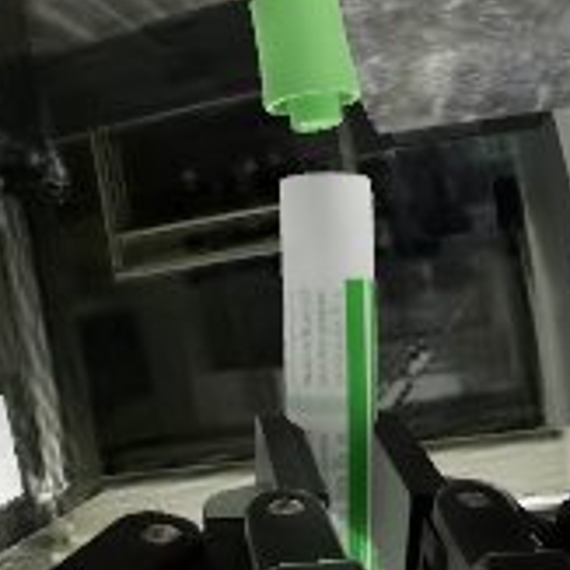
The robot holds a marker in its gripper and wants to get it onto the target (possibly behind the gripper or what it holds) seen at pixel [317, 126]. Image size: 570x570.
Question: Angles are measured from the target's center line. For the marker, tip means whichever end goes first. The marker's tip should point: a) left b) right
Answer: a
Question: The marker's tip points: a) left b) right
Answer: b
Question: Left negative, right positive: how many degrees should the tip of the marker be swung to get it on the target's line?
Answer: -7°
